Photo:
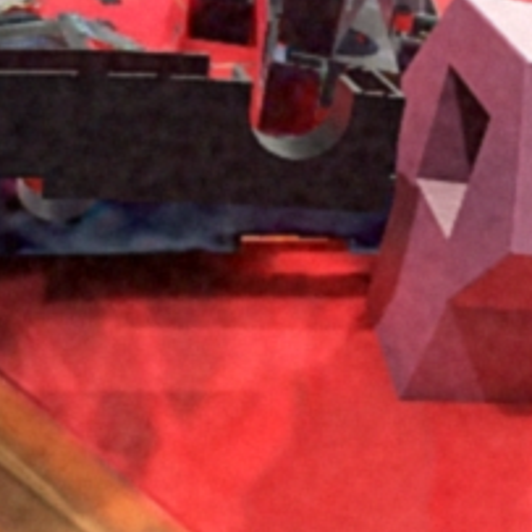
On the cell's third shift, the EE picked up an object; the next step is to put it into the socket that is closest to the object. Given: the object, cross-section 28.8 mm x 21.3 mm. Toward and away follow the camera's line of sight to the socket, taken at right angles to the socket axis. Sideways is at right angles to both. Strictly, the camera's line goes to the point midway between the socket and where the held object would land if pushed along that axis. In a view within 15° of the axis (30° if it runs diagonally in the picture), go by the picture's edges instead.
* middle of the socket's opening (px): (449, 150)
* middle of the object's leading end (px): (379, 139)
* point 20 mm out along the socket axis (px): (370, 141)
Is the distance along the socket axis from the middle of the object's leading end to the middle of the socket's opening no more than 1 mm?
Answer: no
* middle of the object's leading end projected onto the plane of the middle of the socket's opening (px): (433, 146)
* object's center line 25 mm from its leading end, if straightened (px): (277, 130)
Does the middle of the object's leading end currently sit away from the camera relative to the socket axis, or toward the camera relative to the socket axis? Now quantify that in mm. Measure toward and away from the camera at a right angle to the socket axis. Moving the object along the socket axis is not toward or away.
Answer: 9.3 mm away
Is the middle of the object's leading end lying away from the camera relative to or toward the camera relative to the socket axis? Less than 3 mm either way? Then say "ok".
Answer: away
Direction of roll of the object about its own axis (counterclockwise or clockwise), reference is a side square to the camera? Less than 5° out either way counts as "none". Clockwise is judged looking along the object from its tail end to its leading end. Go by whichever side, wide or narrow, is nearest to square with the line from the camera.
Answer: clockwise
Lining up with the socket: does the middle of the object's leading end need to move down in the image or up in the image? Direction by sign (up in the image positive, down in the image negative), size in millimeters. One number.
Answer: -0.5
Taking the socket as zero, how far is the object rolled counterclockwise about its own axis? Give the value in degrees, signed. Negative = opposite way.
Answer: 9
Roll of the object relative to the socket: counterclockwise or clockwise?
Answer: counterclockwise
